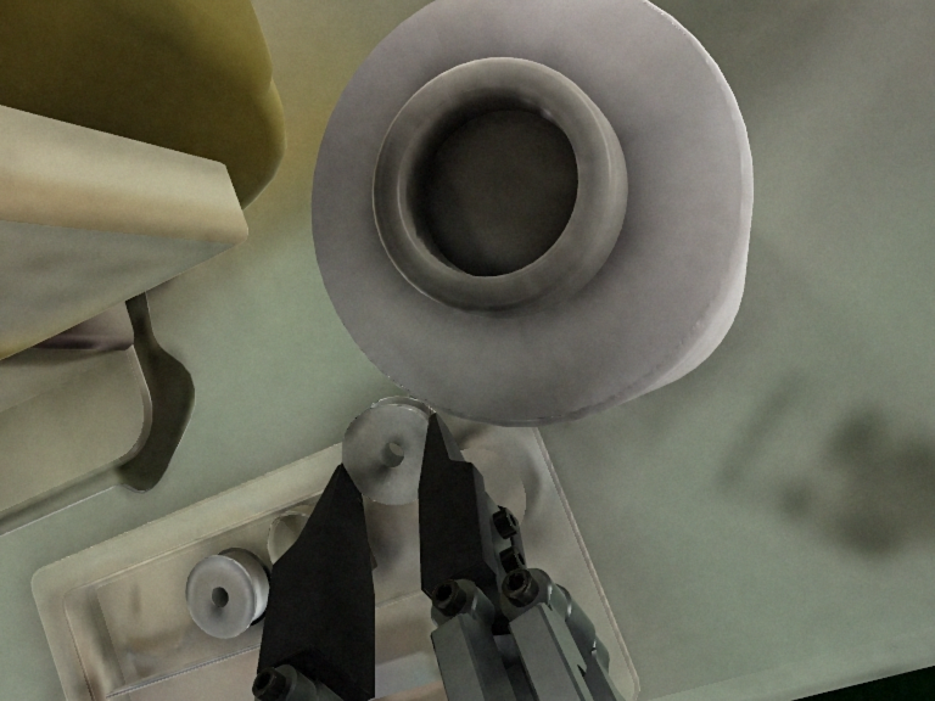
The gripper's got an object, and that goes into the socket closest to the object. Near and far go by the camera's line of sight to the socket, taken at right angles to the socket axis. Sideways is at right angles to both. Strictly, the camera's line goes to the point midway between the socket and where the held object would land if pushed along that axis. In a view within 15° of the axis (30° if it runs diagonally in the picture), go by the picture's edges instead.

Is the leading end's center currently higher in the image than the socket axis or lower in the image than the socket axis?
higher
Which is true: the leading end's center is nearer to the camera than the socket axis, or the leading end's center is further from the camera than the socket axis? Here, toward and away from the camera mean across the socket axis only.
further
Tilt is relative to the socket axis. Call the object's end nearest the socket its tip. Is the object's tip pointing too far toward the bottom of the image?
No
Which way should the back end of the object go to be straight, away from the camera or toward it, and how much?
Away from the camera, 5.5 degrees.
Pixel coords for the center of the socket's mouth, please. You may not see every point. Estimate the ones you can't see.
(476, 498)
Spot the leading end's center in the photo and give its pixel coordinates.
(401, 444)
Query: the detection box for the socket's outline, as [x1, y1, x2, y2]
[429, 448, 525, 549]
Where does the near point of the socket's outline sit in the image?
(520, 478)
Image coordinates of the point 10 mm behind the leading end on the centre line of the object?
(391, 454)
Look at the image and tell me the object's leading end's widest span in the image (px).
98
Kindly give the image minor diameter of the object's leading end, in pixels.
92
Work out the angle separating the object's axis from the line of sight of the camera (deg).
20.2
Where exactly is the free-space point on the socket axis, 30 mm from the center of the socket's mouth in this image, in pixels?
(438, 524)
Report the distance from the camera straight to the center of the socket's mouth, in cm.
20.7 cm
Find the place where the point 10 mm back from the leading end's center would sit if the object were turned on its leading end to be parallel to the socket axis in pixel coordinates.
(385, 449)
